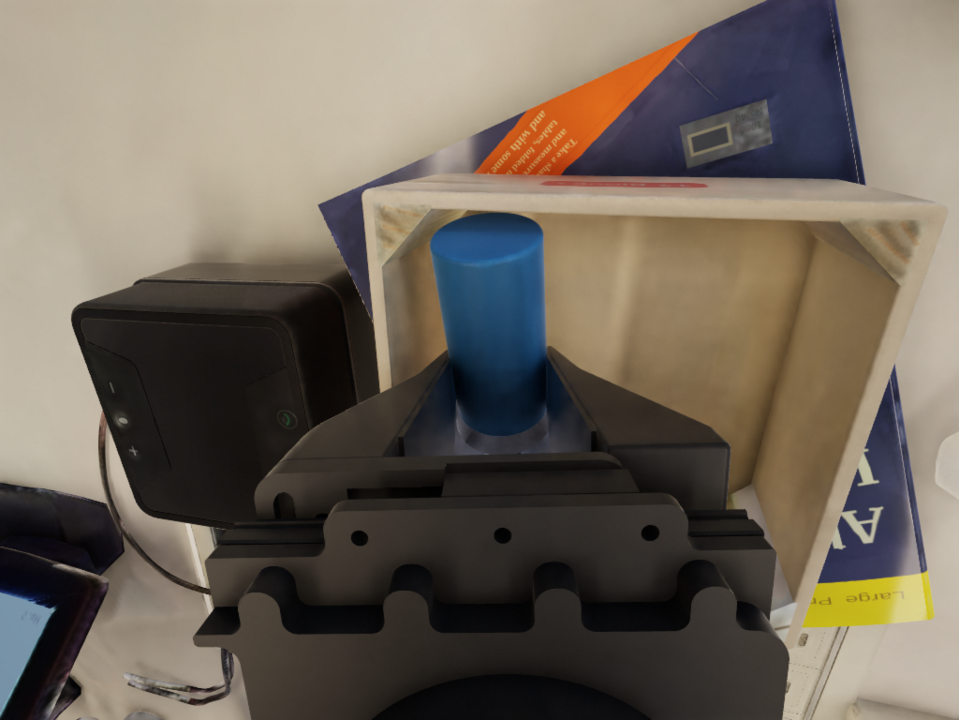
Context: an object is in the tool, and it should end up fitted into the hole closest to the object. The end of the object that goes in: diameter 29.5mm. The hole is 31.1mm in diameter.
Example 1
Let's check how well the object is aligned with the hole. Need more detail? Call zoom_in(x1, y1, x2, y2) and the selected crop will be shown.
zoom_in(310, 180, 660, 530)
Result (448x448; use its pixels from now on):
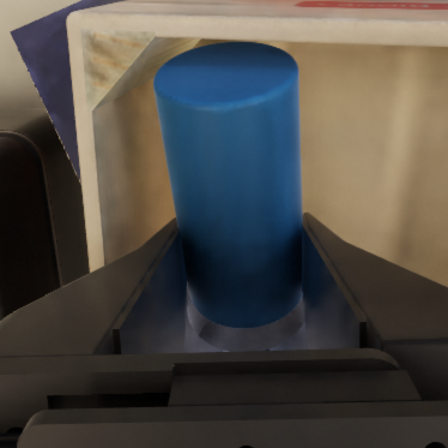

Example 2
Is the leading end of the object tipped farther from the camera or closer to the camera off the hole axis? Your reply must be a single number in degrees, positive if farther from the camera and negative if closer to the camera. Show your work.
If it were straight, the object would be seen about 43° from end-on
It's seen about 47° from end-on
Its rear end leans 47 - 43 = 4° farther from the camera, so its leading end points closer to the camera
Answer: -4

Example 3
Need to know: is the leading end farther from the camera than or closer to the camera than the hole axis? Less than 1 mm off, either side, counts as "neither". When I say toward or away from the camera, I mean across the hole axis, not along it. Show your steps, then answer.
Leading end at x=246, y=288, hole at x=247, y=303
Gap along the axis ≈ 2.4 mm
Pushed straight in, it lands at x=247, y=294
Its miss has a component of 8.9 px farther from the camera
Scale that way ≈ 2.91 px/mm
Offset = 8.9 / 2.91 = 3.1 mm
Answer: Farther

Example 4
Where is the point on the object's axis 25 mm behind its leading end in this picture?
x=238, y=210

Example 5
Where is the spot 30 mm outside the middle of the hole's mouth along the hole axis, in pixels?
x=237, y=214

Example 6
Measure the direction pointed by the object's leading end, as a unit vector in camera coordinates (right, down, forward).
[0.10, 0.78, 0.62]
